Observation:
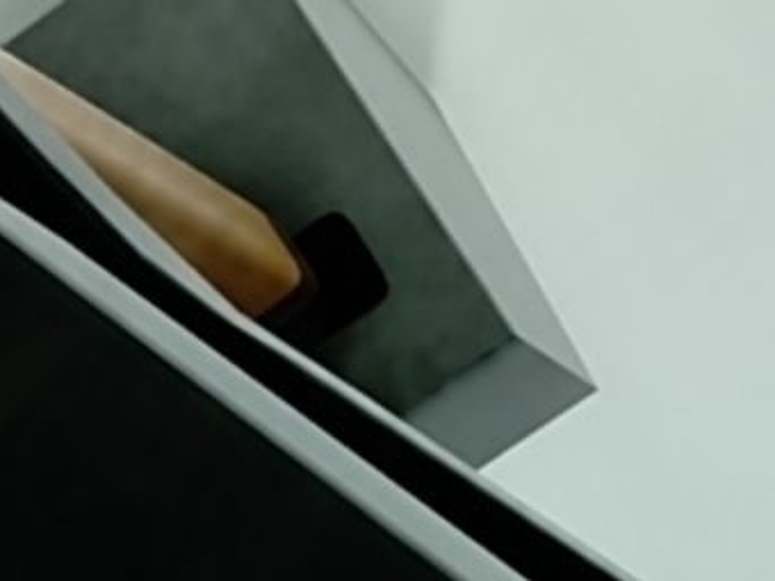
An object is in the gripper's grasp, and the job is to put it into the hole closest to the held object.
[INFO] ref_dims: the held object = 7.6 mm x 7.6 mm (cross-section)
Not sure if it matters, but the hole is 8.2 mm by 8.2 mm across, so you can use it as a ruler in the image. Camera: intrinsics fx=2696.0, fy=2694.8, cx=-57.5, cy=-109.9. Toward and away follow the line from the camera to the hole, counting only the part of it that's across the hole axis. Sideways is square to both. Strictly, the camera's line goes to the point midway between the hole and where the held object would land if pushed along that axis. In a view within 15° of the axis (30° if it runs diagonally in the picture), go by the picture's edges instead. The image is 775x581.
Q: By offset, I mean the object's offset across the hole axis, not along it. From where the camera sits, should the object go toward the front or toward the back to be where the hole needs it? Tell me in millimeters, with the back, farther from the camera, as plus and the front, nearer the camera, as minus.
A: -3 mm
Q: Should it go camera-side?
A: Yes.
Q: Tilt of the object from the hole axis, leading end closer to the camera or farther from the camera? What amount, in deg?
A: 1° farther
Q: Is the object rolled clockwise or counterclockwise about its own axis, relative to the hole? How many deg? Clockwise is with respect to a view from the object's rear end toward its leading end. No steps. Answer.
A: 2° counterclockwise
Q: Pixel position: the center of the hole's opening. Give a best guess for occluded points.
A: (323,277)
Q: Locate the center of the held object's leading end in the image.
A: (263,282)
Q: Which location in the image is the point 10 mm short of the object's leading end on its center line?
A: (218,257)
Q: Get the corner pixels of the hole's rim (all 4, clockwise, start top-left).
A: (253,264), (339,204), (395,291), (306,352)
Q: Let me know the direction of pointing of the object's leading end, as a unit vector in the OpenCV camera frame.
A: [0.43, 0.31, 0.85]
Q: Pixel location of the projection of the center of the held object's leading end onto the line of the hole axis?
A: (307,268)
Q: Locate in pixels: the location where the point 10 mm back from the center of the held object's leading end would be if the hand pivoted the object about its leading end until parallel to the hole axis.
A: (215,255)
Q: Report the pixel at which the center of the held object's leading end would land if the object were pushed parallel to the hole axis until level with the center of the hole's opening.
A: (279,291)
